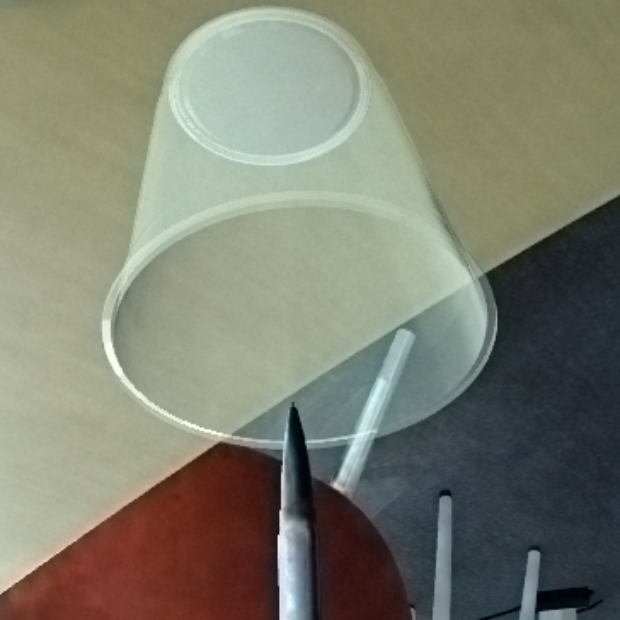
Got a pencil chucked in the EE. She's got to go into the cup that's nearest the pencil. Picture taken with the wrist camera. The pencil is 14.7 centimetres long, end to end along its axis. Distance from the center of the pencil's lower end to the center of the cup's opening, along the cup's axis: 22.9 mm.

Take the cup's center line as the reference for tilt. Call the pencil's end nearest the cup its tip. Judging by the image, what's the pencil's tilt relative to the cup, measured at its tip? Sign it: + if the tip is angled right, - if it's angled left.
3°
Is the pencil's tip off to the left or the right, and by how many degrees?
The right, 3°
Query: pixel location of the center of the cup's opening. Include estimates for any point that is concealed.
(301, 342)
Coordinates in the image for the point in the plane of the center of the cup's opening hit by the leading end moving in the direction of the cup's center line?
(284, 326)
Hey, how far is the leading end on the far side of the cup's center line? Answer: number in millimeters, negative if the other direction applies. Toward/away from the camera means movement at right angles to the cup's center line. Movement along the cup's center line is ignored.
-6.3
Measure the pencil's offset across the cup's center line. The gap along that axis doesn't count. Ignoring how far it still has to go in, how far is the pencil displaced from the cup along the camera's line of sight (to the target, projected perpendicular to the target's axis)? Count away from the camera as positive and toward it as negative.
-6.3 mm
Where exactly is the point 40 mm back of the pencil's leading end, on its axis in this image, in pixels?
(299, 577)
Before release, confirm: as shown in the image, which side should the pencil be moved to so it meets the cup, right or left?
Right
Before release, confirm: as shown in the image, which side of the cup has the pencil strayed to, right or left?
Left
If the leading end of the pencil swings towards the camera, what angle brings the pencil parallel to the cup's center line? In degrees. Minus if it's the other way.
-12
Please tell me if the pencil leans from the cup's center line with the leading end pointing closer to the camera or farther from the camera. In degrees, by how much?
Closer, 12 deg
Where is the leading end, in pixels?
(292, 402)
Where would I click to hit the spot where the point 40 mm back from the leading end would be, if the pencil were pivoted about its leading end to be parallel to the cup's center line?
(306, 562)
